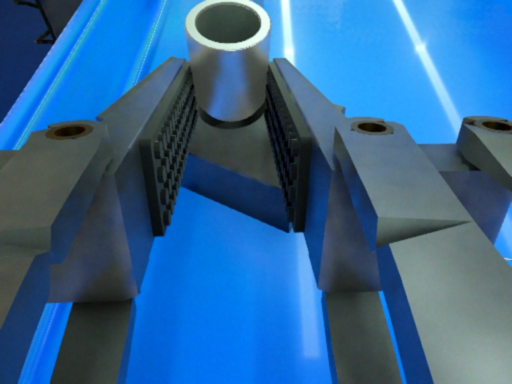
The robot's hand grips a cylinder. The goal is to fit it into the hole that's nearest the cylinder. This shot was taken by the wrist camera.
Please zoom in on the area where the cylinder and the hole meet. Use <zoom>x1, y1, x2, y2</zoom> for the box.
<zoom>110, 0, 380, 270</zoom>
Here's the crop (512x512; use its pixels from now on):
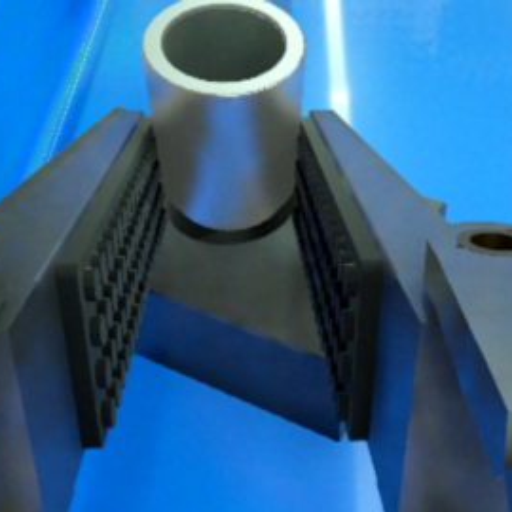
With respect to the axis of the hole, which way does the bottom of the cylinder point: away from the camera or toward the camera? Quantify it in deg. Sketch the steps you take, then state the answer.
If it were straight, the cylinder would be seen about 53° from end-on
It's seen about 45° from end-on
Its rear end leans 53 - 45 = 8° toward the camera, so its bottom points away from the camera
So: away, 8 deg
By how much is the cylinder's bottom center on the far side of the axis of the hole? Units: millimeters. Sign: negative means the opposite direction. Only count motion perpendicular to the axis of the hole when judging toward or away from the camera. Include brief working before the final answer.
Bottom at (229, 189), hole at (230, 201)
Gap along the axis ≈ 11.8 mm
Pushed straight in, it lands at (234, 237)
Its miss has a component of 36.1 px toward the camera
Scale that way ≈ 3.1 px/mm
Offset = 36.1 / 3.1 = 11.6 mm
So: -11.6
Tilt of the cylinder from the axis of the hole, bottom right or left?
left
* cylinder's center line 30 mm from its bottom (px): (224, 47)
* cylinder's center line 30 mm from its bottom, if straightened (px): (211, 31)
